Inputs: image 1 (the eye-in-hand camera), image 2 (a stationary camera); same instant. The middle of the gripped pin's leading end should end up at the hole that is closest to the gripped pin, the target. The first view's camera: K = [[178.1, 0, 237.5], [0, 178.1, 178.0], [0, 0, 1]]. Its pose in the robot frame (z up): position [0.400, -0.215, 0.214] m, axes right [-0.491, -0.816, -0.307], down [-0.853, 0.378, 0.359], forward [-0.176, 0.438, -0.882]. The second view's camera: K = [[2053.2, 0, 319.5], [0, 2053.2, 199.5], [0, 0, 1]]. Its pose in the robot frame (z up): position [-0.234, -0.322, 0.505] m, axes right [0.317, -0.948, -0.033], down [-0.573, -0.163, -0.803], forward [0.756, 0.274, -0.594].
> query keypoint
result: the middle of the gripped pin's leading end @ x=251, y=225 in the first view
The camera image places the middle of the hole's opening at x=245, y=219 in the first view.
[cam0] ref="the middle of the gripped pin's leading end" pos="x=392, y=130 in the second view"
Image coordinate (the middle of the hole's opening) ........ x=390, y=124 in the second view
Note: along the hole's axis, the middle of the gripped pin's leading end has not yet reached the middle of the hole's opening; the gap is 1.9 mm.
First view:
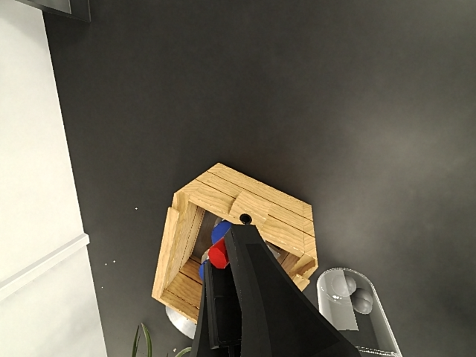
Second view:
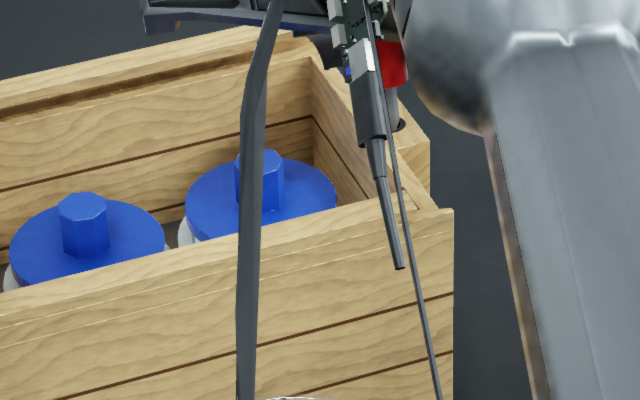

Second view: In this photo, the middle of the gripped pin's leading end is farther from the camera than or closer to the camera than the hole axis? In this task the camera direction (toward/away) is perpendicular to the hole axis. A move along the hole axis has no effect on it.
Closer

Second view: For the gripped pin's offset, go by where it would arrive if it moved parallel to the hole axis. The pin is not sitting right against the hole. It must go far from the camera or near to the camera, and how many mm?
Far from the camera, by 7 mm.

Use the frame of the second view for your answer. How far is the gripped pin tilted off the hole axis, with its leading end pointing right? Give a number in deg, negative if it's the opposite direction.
+5

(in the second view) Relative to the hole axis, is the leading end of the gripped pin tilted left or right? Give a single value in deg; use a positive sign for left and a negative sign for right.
-5

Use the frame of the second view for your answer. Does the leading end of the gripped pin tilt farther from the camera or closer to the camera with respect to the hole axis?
Closer

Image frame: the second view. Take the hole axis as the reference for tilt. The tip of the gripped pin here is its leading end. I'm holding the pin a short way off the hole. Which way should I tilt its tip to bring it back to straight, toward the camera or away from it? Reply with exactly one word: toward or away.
away

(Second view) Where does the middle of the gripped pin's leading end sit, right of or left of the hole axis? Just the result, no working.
Right

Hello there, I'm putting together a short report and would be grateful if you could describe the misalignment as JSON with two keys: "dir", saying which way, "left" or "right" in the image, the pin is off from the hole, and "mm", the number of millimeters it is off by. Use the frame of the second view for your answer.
{"dir": "right", "mm": 1}
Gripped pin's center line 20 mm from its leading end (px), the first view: x=238, y=237
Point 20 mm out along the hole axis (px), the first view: x=238, y=234
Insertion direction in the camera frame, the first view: [0.31, -0.36, 0.88]
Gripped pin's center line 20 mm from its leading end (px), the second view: x=386, y=76
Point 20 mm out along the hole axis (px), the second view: x=389, y=76
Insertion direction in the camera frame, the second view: [0.03, 0.80, 0.59]
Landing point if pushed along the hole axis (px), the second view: x=392, y=134
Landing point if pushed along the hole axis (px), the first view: x=251, y=224
